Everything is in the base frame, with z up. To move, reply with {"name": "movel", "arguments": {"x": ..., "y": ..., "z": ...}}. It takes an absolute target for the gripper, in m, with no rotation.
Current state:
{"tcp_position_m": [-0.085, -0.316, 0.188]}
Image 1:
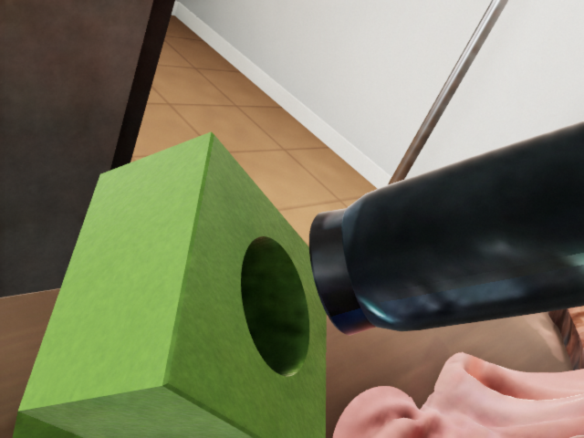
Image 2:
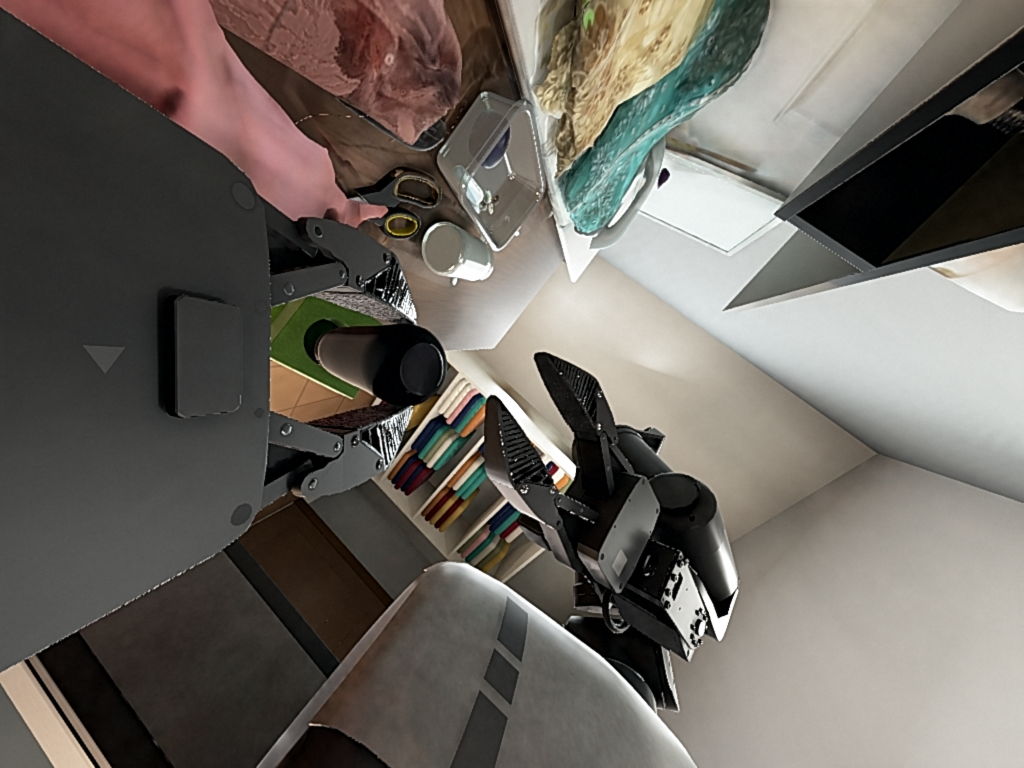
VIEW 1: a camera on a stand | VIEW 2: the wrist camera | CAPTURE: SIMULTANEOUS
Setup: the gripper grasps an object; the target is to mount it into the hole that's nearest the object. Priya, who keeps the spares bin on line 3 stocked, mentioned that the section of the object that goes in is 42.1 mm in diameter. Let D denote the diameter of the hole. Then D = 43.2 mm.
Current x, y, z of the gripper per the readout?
[-0.085, -0.316, 0.188]
